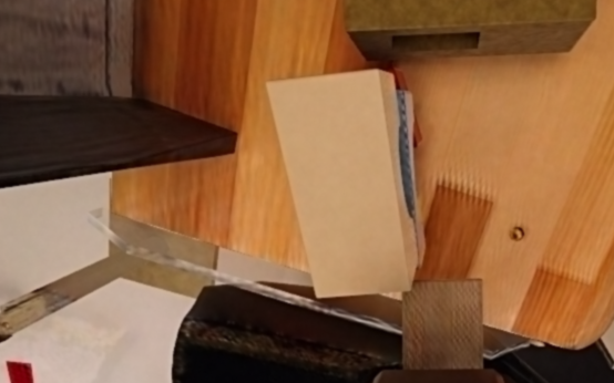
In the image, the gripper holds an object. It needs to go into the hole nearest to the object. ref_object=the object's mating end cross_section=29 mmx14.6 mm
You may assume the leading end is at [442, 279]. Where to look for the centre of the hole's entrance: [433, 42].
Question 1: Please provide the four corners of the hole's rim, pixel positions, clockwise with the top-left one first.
[385, 36], [480, 31], [478, 48], [392, 52]
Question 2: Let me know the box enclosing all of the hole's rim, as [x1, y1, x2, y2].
[385, 31, 480, 52]
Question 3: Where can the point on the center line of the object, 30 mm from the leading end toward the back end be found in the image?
[443, 358]
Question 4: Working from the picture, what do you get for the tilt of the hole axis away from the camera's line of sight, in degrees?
72.8 deg
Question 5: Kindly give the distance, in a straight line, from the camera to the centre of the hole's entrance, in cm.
17.8 cm
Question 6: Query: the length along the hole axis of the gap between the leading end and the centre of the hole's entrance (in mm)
83.1 mm
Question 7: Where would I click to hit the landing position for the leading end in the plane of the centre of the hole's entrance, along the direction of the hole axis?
[433, 36]
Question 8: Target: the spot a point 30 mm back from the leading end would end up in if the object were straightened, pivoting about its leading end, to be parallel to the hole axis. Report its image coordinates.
[445, 355]
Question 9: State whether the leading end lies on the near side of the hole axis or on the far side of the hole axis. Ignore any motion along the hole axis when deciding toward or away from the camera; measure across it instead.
near side
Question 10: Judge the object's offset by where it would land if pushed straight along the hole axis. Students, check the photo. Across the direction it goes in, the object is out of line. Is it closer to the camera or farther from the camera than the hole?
Closer
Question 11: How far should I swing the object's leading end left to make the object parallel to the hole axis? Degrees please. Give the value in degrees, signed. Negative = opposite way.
1.2
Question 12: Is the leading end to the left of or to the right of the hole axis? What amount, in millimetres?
left, 0.2 mm
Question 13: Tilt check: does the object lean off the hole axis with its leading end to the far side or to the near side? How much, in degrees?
far side, 9.3 deg
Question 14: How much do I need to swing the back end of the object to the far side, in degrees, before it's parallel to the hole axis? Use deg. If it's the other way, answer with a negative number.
9.3
